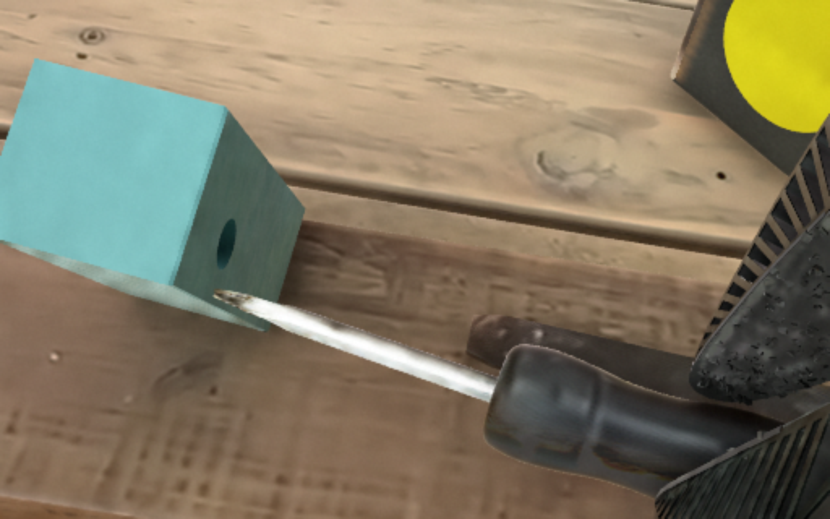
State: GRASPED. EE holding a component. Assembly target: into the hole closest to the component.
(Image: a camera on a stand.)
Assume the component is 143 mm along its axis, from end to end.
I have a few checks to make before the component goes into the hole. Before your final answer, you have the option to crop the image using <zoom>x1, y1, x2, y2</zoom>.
<zoom>130, 130, 420, 420</zoom>
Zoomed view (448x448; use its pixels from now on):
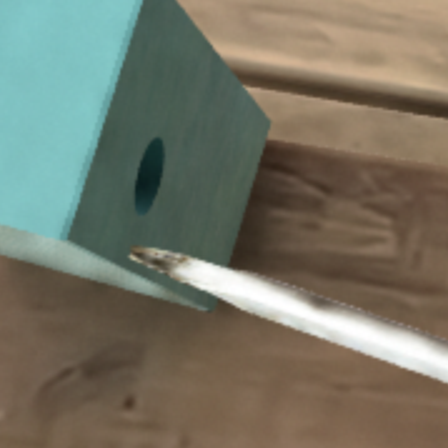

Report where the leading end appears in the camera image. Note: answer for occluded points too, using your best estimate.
[130, 250]

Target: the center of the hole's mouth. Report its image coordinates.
[149, 176]

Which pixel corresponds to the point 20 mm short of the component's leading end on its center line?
[290, 307]

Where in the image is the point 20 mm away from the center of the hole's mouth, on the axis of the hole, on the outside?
[313, 220]

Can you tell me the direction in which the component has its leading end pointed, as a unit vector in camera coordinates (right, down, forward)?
[-0.93, -0.31, 0.18]

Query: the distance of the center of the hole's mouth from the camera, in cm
18.2 cm

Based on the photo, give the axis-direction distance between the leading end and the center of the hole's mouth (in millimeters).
0.8

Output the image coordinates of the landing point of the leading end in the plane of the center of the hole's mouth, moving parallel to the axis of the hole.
[123, 248]

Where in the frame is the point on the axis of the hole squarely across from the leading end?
[156, 178]

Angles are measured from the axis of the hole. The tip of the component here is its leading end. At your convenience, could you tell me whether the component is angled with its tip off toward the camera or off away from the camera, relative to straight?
Away

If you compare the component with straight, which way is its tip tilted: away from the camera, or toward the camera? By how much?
Away from the camera, 4 degrees

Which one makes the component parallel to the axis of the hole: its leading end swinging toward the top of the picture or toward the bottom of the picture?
Down

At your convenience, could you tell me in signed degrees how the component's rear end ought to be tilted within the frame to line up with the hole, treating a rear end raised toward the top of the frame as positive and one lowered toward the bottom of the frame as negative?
+4°

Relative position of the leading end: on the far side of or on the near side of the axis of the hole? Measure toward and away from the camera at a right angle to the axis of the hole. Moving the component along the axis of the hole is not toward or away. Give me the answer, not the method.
Near side
